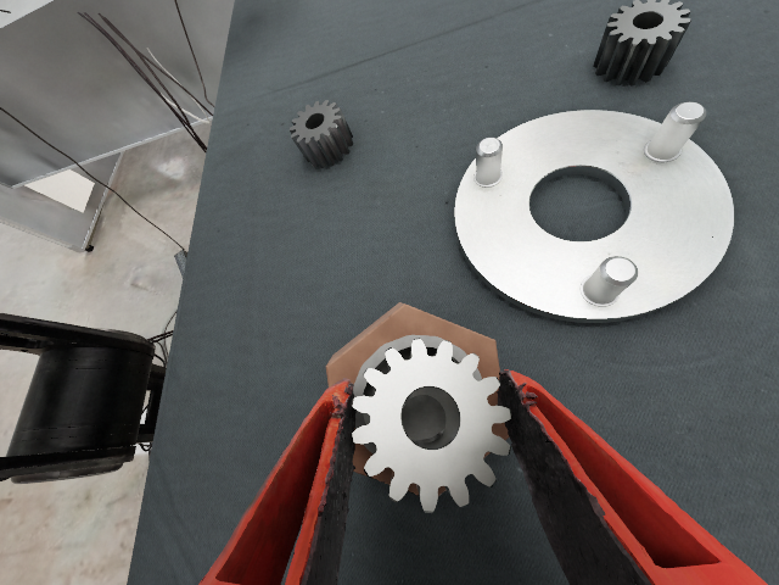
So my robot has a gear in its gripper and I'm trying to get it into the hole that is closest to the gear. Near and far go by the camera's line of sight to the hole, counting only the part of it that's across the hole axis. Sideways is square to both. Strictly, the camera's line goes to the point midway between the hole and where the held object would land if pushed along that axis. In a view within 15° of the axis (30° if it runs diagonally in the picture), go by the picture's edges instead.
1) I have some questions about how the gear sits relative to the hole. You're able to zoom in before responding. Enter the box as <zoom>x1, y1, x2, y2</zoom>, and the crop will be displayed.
<zoom>340, 250, 600, 510</zoom>
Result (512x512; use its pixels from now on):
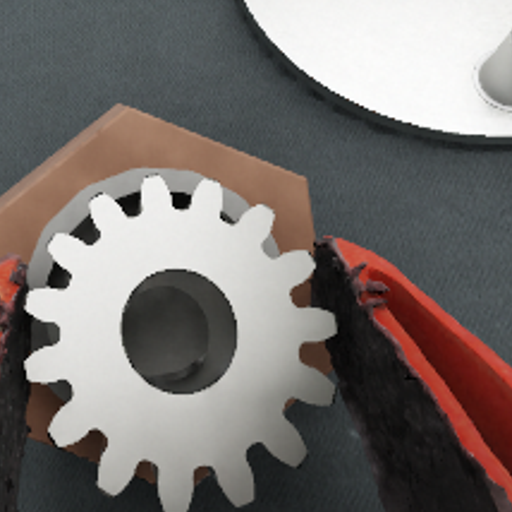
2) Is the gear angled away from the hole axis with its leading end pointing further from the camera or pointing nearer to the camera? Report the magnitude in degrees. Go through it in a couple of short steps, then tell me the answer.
Leading end at x=164, y=332
20 mm back along its center line: x=175, y=330
If it were straight, that would be at x=188, y=388
The difference has a component of 53.8 px nearer to the camera
At about 7.1 px/mm, that's 53.8 / 7.1 = 7.6 mm
Its rear end leans asin(7.6 / 20) = 22° that way, so its leading end points further from the camera
=> Further, 22°
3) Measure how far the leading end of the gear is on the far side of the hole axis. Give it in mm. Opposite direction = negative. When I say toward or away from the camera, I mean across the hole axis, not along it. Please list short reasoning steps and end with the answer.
Leading end at x=164, y=332, hole at x=156, y=302
Gap along the axis ≈ 13.0 mm
Pushed straight in, it lands at x=153, y=305
Its miss has a component of 1.9 px further from the camera
Scale that way ≈ 5.19 px/mm
Offset = 1.9 / 5.19 = 0.4 mm
=> +0.4
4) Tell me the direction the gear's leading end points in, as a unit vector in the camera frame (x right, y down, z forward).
[0.03, 0.38, 0.92]
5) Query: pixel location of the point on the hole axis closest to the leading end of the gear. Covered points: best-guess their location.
x=168, y=328
